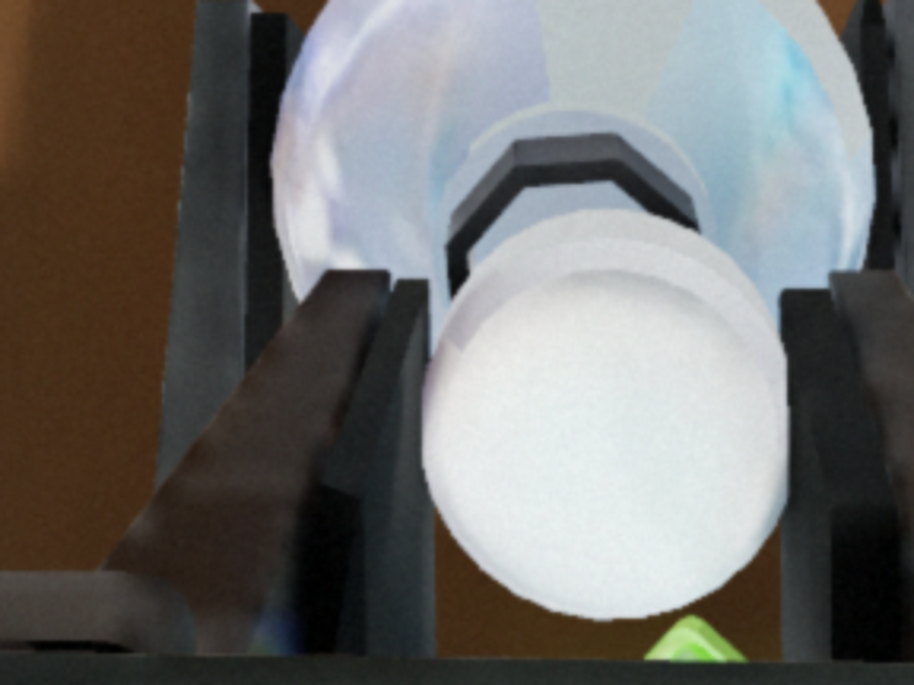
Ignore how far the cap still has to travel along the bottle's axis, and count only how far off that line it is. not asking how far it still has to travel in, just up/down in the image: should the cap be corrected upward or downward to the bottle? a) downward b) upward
b
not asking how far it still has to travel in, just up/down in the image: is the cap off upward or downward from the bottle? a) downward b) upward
a
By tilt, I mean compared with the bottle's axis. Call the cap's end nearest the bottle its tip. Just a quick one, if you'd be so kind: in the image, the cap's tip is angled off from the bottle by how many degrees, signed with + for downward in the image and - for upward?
+3°
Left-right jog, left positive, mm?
2 mm
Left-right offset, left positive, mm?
-2 mm
